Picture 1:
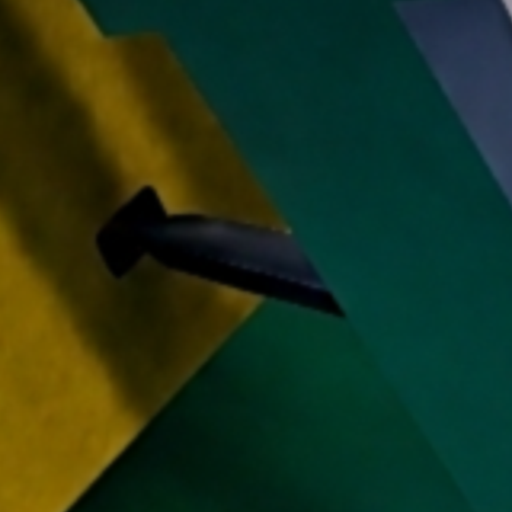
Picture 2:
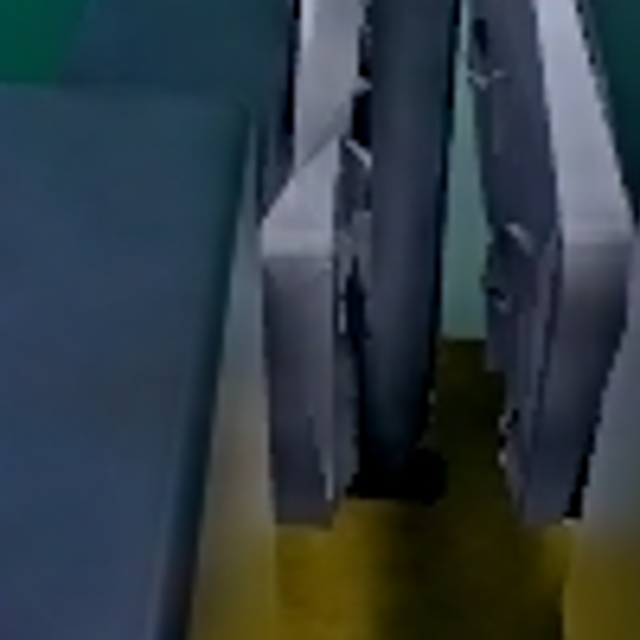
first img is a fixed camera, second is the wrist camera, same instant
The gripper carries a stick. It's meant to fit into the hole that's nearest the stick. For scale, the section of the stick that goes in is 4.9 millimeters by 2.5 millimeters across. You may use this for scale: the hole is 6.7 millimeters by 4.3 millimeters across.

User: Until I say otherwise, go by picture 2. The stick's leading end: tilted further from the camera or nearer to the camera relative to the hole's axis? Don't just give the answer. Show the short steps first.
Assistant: If it were straight, the stick would be seen about 41° from end-on
It's seen about 51° from end-on
Its tail end leans 51 - 41 = 10° further from the camera, so its leading end points nearer to the camera
So: Nearer
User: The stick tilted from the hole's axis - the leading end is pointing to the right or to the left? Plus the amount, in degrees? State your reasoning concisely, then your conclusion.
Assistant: Leading end at [389, 470]
30 mm back along its center line: [409, 15]
If it were straight, that would be at [459, 66]
The difference has a component of 59.6 px to the left
At about 19.97 px/mm, that's 59.6 / 19.97 = 3.0 mm
Its tail end leans asin(3.0 / 30) = 6° that way, so its leading end points to the right
So: Right, 6°
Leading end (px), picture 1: [136, 230]
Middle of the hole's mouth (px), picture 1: [133, 231]
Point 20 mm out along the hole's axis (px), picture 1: [340, 265]
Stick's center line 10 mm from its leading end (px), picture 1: [249, 259]
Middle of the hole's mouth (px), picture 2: [388, 473]
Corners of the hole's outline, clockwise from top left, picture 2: [334, 443], [443, 451], [445, 503], [331, 494]
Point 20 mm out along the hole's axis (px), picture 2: [432, 228]
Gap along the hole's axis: 0.4 mm
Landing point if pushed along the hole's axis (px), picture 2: [388, 474]
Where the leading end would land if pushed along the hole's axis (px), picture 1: [132, 229]
